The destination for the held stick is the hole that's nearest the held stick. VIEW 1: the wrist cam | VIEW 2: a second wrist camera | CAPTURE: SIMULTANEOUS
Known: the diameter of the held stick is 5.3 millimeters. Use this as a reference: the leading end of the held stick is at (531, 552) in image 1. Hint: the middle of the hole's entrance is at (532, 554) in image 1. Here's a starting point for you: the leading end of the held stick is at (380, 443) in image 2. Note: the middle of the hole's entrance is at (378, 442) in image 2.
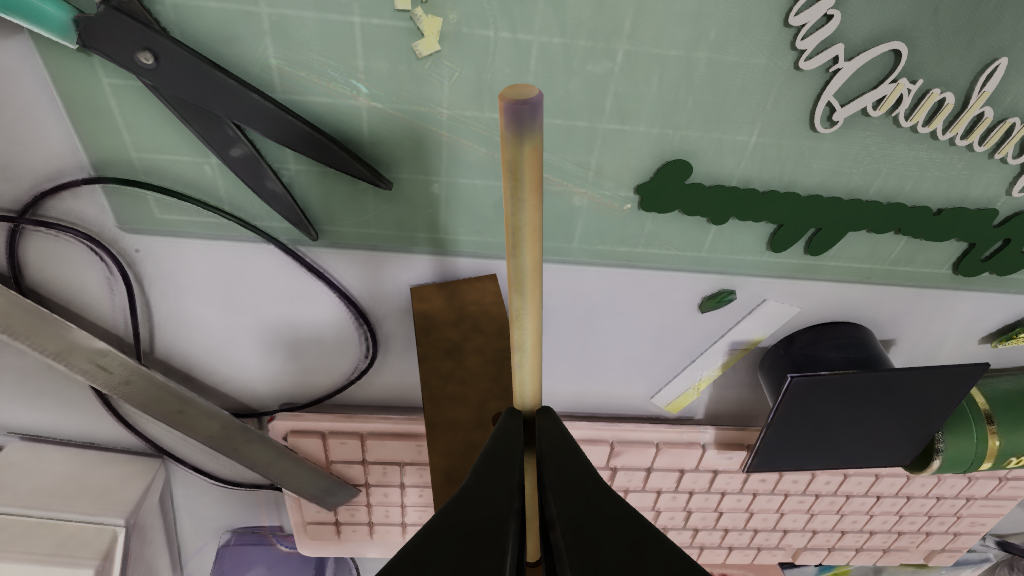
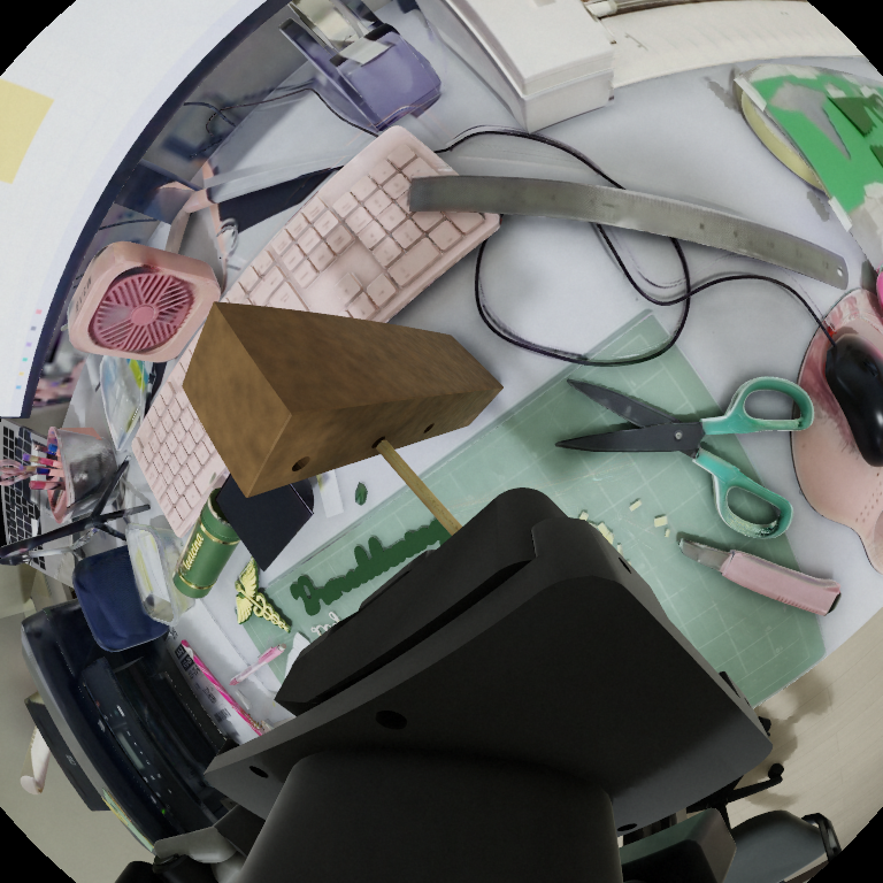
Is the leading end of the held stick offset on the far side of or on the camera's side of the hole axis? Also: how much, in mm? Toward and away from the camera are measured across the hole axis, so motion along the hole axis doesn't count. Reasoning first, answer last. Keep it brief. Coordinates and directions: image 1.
Image 1: leading end at (531, 552), hole at (532, 554)
Image 2: leading end at (380, 443), hole at (378, 442)
Let g be the gap along the axis, d the offset away from image 1's camera, and s the offset to the right in image 1
s ≈ -0.3 mm
In image 1 it looks 0.4 mm out along the axis: 0.36 g + 0.93 d = 0.4
In image 2 it looks 0.9 mm out along the axis: 0.95 g + 0.28 d + 0.12 s = 0.9
Solving: g = 1.0 mm, d = 0.1 mm
Answer: 0.1 mm to the far side
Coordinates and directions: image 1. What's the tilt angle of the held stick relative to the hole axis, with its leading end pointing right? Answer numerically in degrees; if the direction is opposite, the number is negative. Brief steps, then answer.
Leading end at (531, 552)
50 mm back along its center line: (528, 449)
If it were straight, that would be at (527, 454)
The difference has a component of 2.1 px right
At about 4.86 px/mm, that's 2.1 / 4.86 = 0.4 mm
Its rear end leans asin(0.4 / 50) = 0° that way
Answer: 0
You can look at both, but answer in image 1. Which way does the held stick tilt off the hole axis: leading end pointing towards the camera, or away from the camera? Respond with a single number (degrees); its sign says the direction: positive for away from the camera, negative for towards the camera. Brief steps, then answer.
If it were straight, the held stick would be seen about 21° from end-on
It's seen about 23° from end-on
Its rear end leans 23 - 21 = 2° away from the camera, so its leading end points towards the camera
Answer: -2
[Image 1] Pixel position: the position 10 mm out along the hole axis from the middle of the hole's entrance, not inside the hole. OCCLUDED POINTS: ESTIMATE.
(531, 538)
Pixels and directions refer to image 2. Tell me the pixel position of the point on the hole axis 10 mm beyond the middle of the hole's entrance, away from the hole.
(394, 460)
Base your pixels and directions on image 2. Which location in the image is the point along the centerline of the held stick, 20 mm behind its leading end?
(413, 481)
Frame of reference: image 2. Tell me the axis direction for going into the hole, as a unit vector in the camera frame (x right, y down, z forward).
[-0.66, -0.72, 0.20]
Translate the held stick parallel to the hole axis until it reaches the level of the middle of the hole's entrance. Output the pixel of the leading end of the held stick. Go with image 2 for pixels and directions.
(379, 441)
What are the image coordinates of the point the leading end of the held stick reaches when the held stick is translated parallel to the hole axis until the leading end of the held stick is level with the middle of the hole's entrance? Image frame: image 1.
(531, 554)
